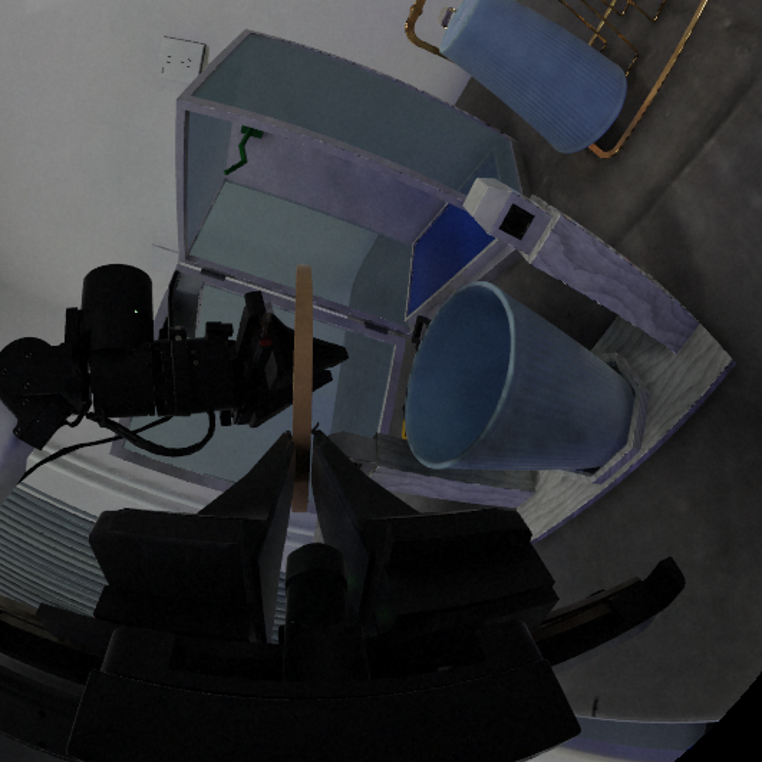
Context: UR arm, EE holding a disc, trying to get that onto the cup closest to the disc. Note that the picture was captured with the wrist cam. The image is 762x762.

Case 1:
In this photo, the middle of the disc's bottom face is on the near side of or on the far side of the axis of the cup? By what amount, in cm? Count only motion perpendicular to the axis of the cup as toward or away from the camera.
Far side, 3.00 cm
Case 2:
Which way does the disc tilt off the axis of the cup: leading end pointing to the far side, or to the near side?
Near side
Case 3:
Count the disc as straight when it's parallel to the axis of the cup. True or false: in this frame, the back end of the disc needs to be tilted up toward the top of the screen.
True
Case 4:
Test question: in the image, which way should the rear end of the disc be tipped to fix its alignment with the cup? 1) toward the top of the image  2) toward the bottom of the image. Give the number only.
1
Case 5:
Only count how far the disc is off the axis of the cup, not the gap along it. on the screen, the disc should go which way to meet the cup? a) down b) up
b
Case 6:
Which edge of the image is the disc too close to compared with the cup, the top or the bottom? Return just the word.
bottom
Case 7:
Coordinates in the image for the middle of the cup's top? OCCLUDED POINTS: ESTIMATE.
(449, 372)
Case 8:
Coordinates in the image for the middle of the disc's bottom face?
(306, 388)
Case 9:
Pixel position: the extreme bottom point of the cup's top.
(421, 465)
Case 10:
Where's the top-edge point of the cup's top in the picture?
(472, 280)
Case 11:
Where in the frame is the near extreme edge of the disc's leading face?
(311, 409)
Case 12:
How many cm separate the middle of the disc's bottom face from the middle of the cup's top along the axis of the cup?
5.16 cm
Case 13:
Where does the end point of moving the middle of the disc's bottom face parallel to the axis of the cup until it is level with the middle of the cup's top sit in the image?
(405, 416)
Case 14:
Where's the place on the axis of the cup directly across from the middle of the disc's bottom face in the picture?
(337, 335)
